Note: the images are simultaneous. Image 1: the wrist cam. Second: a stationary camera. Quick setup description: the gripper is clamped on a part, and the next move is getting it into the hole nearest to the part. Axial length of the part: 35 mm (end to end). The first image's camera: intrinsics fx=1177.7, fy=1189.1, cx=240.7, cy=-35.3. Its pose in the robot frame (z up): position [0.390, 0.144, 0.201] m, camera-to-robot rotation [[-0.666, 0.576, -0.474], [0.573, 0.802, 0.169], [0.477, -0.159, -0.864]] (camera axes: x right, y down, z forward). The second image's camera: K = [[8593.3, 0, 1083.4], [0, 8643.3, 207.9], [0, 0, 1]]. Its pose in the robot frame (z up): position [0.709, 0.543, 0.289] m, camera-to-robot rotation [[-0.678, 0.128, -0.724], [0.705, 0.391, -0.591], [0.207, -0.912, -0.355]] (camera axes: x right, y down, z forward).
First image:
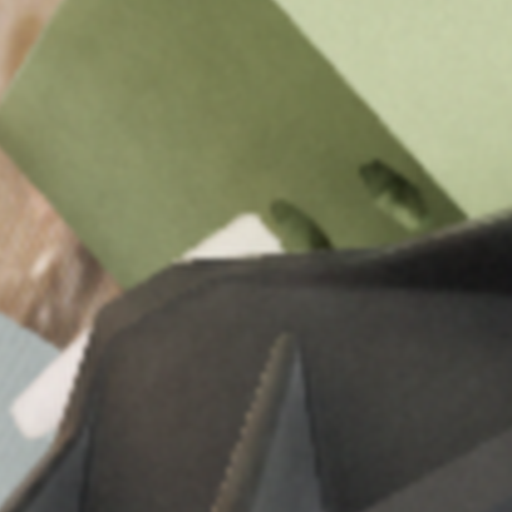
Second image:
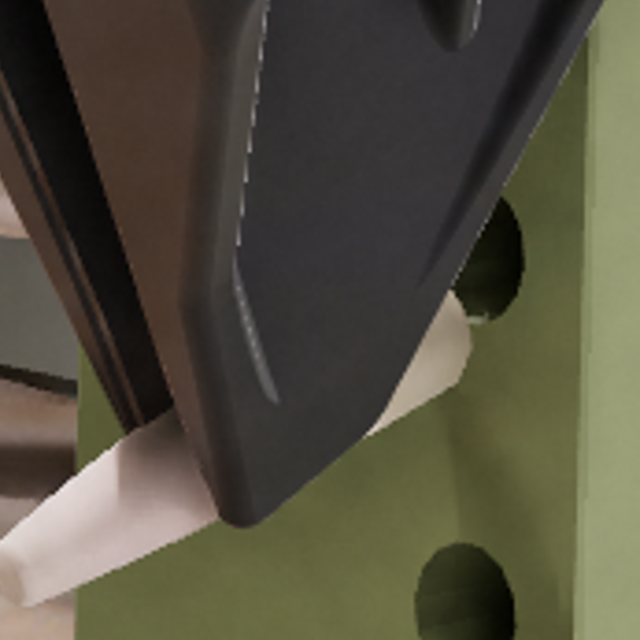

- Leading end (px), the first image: (275, 238)
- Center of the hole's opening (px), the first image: (302, 231)
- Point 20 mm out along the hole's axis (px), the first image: (179, 363)
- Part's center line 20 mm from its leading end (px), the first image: (129, 340)
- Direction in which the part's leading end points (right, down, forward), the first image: [0.83, -0.55, 0.11]
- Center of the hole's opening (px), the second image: (473, 252)
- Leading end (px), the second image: (444, 314)
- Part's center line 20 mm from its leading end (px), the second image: (194, 460)
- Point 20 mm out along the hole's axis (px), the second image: (237, 295)
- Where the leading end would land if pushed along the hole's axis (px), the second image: (460, 311)
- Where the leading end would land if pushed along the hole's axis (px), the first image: (283, 230)
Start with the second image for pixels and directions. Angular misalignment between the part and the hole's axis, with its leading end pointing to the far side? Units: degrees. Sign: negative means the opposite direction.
-15
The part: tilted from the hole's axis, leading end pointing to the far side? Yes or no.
No
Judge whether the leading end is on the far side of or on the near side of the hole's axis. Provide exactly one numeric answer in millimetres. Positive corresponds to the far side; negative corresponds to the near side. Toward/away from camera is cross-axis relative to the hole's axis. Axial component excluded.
+2
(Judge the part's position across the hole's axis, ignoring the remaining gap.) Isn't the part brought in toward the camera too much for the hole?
No
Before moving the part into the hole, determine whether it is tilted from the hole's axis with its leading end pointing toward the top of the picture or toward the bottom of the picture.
Up
